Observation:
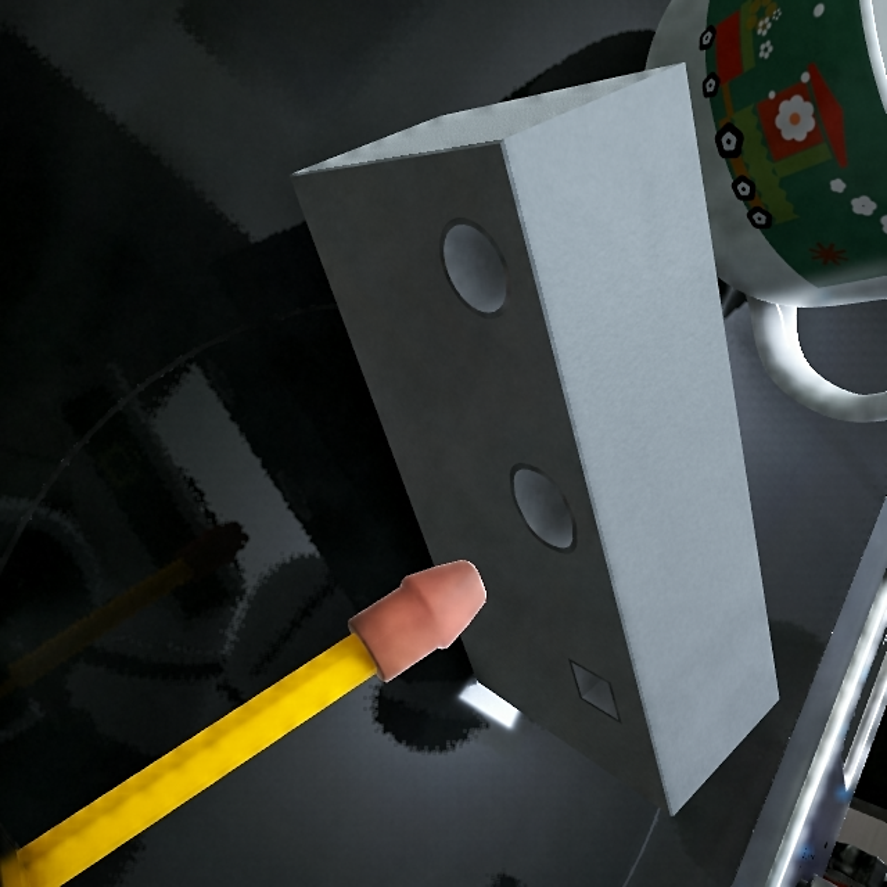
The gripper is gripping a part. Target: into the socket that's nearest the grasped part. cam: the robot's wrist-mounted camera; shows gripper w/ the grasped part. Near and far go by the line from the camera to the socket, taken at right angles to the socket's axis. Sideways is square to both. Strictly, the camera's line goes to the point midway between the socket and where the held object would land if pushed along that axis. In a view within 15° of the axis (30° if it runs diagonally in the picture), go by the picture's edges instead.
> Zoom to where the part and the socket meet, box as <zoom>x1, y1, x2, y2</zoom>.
<zoom>250, 400, 710, 860</zoom>
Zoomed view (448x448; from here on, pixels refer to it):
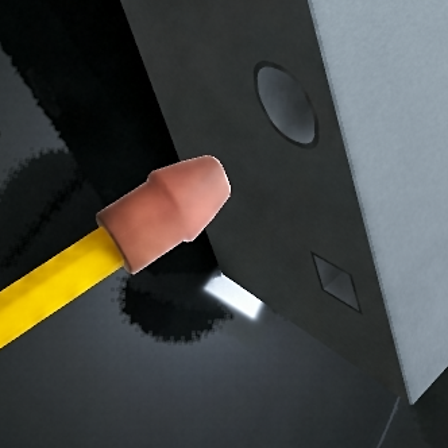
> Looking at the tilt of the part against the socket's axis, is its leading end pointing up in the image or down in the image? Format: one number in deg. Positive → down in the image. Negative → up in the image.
3
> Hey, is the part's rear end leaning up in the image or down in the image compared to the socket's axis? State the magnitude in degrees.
Up, 3 degrees
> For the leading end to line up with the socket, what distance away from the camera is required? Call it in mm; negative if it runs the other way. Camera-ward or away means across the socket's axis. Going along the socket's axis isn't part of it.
2.7
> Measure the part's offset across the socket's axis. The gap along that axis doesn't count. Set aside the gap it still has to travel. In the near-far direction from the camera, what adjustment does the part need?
Move it farther from the camera.
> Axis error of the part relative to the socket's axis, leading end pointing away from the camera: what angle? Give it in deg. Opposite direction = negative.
-8
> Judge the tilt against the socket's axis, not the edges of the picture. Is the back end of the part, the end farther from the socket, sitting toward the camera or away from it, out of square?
Away from it
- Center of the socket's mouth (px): (285, 105)
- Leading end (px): (221, 173)
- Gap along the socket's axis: 20.0 mm
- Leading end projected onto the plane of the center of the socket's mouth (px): (300, 113)
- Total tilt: 8 degrees
